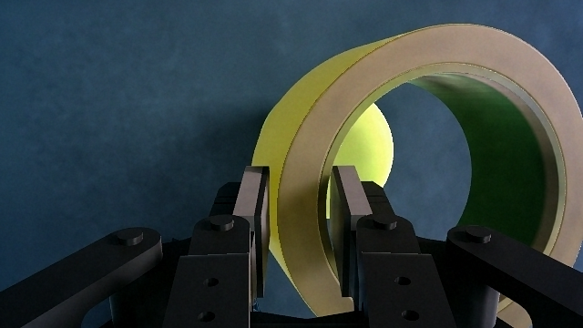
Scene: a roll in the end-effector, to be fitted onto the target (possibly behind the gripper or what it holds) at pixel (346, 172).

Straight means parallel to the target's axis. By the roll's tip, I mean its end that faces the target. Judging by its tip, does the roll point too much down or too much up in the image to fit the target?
down
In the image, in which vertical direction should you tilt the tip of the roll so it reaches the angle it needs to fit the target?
Up
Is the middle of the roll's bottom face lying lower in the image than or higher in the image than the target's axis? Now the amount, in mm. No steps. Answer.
Higher, 5.1 mm
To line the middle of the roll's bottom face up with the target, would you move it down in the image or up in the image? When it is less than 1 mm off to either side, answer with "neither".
Down
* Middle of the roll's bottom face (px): (383, 177)
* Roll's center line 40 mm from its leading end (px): (433, 194)
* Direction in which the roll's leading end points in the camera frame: [-0.22, -0.11, 0.97]
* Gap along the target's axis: 23.1 mm
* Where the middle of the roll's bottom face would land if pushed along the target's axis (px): (362, 159)
